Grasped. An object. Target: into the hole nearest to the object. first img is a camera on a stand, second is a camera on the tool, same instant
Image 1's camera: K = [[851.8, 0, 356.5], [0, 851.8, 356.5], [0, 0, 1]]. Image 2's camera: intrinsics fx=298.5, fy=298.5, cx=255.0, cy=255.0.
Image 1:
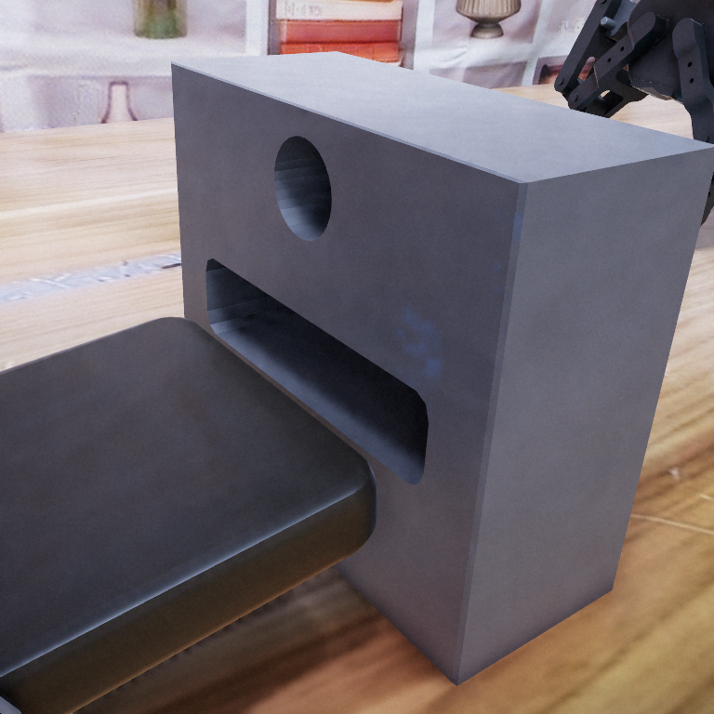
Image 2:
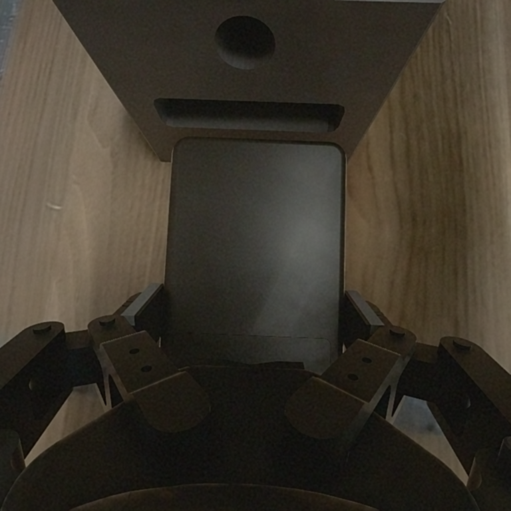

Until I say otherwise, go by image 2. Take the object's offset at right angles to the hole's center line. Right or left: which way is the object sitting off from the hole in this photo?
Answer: right

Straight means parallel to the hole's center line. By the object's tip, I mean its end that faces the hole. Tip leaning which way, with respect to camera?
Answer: Toward the camera.

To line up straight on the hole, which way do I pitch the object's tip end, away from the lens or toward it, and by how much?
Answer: Away from the lens, 6°

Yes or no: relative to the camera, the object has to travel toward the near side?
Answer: Yes

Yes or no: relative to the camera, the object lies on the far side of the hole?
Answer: Yes
